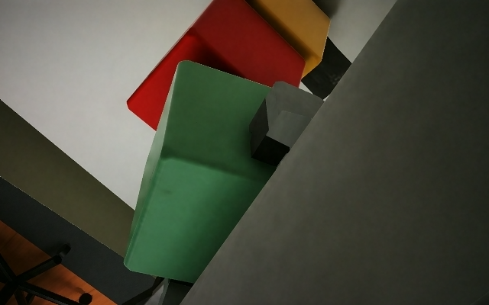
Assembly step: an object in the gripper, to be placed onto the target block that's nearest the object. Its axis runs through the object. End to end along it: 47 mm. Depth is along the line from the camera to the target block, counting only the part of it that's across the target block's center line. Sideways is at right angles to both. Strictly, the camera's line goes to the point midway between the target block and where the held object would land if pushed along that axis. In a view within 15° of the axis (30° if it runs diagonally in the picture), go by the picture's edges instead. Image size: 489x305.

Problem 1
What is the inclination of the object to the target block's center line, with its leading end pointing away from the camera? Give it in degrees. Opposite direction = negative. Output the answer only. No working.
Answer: 7

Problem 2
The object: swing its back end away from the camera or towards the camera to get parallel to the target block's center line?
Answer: Away

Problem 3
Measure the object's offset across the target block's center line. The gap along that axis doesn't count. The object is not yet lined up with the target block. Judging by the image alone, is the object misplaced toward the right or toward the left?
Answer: Toward the right

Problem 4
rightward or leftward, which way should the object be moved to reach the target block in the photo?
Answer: leftward

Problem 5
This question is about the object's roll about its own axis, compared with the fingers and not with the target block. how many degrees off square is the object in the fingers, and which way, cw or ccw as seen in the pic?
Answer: 6° ccw

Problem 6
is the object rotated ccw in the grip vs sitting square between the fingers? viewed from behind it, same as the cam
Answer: yes

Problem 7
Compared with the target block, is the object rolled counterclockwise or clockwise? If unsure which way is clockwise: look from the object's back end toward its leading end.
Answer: Counterclockwise

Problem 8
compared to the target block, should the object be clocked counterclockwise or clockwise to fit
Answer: clockwise

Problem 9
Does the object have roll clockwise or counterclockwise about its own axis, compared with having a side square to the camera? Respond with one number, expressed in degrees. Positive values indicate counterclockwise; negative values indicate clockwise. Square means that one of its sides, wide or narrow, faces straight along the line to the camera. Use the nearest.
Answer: -19

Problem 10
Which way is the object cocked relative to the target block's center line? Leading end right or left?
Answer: Left

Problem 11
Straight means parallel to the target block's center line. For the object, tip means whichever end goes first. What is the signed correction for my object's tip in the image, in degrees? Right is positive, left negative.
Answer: 14°
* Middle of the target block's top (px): (202, 113)
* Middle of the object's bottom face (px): (226, 134)
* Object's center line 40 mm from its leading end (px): (225, 218)
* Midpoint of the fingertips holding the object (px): (238, 181)
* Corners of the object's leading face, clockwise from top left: (180, 55), (316, 100), (262, 195), (145, 164)
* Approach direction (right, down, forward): [0.24, -0.62, 0.75]
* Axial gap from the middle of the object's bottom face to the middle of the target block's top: 9.3 mm
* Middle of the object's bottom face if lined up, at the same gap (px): (194, 127)
